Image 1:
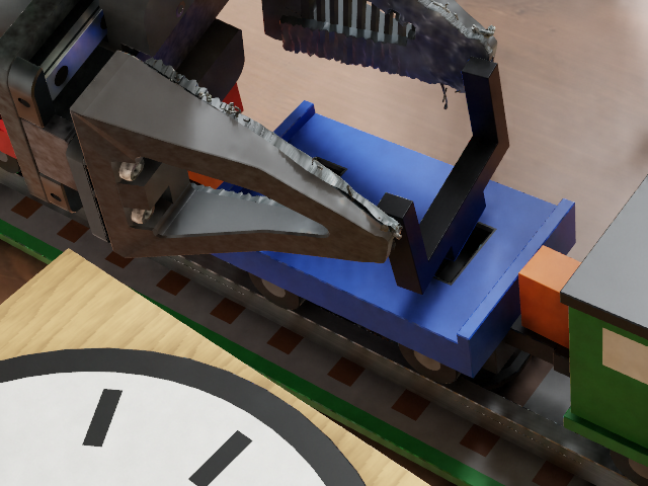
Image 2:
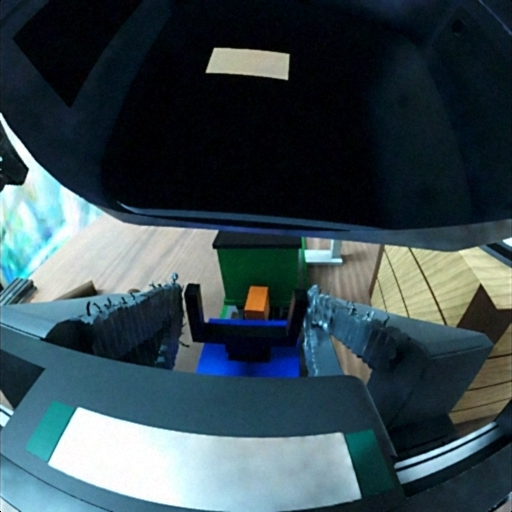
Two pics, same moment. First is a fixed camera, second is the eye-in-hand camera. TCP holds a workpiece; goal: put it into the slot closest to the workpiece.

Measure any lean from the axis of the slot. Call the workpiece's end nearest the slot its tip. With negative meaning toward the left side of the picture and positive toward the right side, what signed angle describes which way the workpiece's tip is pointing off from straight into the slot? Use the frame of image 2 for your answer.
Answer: -7°

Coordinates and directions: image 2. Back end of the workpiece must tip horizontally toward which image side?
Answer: Left

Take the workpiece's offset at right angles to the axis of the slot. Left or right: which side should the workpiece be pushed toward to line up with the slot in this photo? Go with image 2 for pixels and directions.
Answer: right

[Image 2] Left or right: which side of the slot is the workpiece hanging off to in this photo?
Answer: left

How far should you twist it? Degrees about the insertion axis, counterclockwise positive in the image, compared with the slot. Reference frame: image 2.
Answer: -5

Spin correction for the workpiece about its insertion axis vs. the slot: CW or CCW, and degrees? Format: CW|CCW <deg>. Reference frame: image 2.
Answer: CW 5

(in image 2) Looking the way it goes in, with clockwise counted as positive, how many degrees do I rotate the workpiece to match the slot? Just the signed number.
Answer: +5
